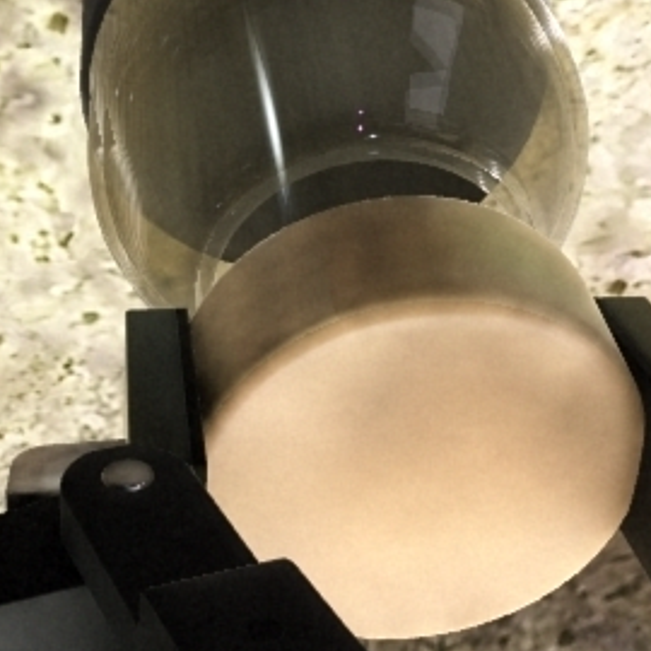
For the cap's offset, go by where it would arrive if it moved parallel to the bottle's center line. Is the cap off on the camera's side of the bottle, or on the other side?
the other side

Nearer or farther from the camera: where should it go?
nearer

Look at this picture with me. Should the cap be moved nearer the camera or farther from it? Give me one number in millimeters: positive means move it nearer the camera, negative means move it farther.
+8.6 mm
